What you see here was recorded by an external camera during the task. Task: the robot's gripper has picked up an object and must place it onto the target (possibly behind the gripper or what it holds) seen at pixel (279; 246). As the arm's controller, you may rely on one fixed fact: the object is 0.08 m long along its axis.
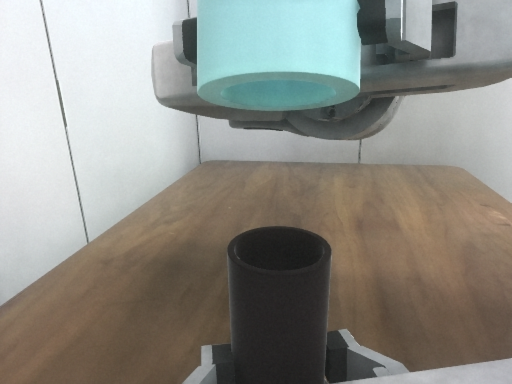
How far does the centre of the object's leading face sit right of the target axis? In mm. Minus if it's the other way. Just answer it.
-0.4
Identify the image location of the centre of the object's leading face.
(277, 95)
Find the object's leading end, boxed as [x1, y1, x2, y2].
[197, 72, 359, 110]
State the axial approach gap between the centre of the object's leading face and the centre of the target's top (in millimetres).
61.4 mm
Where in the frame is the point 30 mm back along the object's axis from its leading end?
(277, 19)
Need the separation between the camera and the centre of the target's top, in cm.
15.4 cm
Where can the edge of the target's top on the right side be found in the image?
(332, 246)
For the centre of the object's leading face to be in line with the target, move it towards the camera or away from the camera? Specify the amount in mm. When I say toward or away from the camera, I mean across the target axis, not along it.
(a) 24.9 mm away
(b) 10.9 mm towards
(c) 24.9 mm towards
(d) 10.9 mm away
b
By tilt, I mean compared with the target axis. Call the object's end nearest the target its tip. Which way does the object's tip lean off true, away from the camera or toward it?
Toward
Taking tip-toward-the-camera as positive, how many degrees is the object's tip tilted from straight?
16.4 degrees
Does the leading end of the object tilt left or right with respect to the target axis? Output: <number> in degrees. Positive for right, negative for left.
-0.5
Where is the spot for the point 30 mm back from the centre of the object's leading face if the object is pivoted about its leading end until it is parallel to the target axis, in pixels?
(277, 12)
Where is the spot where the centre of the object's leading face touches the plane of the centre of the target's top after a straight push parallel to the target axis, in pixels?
(277, 235)
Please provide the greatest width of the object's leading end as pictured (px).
163 px
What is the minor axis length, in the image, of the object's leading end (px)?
39 px
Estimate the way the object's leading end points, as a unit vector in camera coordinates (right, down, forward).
[0.00, 1.00, 0.04]
